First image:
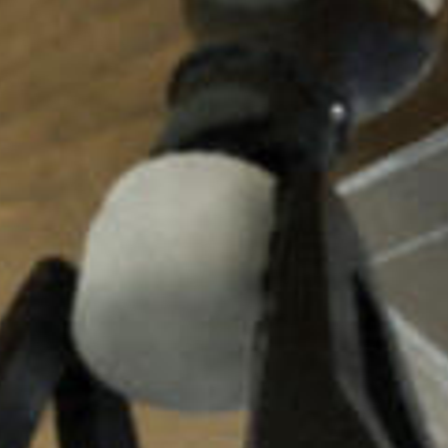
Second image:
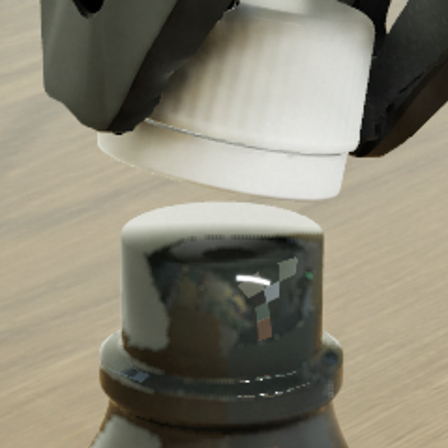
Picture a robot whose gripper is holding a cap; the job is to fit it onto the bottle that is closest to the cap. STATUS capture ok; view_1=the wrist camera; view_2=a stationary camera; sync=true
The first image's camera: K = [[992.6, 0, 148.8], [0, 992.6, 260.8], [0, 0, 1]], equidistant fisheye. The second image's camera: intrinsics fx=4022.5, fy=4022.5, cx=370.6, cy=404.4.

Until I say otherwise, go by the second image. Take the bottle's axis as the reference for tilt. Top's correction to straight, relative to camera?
9° toward the camera.
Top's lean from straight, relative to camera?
9° away from the camera.
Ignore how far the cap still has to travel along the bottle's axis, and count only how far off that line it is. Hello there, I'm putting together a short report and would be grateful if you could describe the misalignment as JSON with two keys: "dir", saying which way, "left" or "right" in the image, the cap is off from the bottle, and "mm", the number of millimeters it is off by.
{"dir": "left", "mm": 0.6}
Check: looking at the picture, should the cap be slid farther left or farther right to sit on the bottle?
Farther right
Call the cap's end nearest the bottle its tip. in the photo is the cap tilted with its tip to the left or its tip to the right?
left
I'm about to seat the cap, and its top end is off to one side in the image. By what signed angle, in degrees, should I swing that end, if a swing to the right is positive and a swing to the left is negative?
-12°
